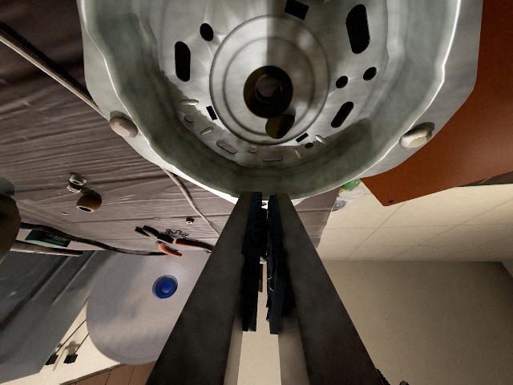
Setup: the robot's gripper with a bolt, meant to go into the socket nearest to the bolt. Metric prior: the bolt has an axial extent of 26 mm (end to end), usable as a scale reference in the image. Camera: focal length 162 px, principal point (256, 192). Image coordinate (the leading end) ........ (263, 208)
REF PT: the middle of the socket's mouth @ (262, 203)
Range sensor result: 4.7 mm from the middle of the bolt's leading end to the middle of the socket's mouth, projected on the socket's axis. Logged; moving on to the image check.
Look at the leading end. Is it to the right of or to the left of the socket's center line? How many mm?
0.5 mm right

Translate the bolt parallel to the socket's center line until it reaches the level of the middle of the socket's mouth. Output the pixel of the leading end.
(263, 201)

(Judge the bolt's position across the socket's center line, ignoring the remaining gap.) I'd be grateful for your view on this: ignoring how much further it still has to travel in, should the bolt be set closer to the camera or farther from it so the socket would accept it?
farther

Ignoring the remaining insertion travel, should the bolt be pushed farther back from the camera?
Yes.

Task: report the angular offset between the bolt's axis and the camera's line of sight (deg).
63.6

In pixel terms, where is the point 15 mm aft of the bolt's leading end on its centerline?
(262, 237)
